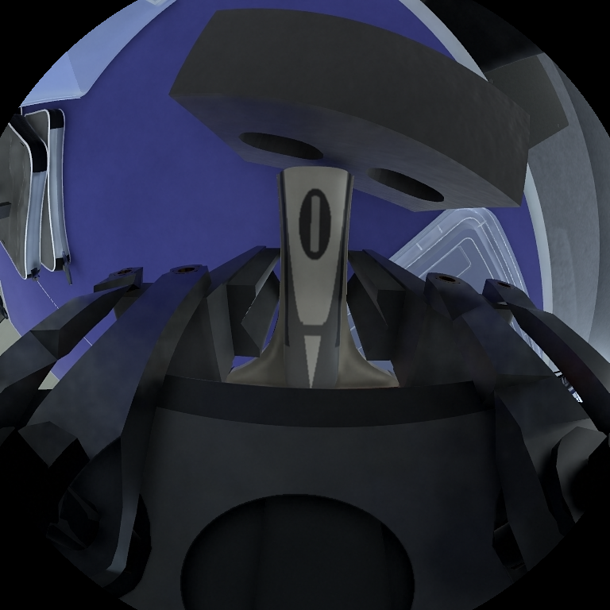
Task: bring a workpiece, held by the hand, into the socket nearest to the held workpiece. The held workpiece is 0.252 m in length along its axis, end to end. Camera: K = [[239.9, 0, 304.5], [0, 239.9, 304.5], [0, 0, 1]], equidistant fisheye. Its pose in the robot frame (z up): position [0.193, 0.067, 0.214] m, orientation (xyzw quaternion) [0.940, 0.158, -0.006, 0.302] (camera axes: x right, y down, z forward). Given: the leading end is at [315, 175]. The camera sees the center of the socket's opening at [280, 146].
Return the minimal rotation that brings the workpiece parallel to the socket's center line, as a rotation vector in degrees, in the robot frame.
[10, -4, -14]
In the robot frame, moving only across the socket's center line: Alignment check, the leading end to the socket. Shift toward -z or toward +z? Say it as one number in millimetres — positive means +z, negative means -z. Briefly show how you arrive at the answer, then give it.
Move to the right ≈ -19.0 mm, along [0.99, 0.00, -0.13]
Move away from the viewer ≈ -3.2 mm, along [-0.12, -0.29, -0.95]
z: -19.0 × -0.13 + -3.2 × -0.95 = 5.5 mm
Answer: +5.5
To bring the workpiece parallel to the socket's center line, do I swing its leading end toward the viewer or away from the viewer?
Toward
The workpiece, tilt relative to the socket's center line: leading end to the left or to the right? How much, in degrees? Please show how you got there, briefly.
Leading end at [315, 175]
50 mm back along its center line: [313, 282]
If it were straight, that would be at [286, 276]
The difference has a component of 24.7 px to the right
At about 2.14 px/mm, that's 24.7 / 2.14 = 11.5 mm
Its tail end leans asin(11.5 / 50) = 13° that way, so its leading end points to the left
Answer: Left, 13°
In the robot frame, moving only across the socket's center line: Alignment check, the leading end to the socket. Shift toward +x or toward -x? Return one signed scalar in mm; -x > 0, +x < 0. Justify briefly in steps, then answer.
Move to the right ≈ -19.0 mm, along [0.99, 0.00, -0.13]
Move away from the viewer ≈ -3.2 mm, along [-0.12, -0.29, -0.95]
x: -19.0 × 0.99 + -3.2 × -0.12 = -18.4 mm
Answer: +18.4
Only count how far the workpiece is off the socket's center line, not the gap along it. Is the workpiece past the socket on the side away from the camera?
Yes
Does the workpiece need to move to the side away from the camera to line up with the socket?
No
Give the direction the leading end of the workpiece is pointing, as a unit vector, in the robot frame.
[-0.29, 0.85, -0.44]
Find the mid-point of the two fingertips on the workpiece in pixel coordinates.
[313, 271]
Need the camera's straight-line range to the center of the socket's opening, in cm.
11.5 cm
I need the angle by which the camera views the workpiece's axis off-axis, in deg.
68°
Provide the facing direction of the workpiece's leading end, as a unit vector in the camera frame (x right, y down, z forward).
[0.02, -0.99, -0.15]
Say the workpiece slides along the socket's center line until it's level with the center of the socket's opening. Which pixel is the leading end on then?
[320, 159]
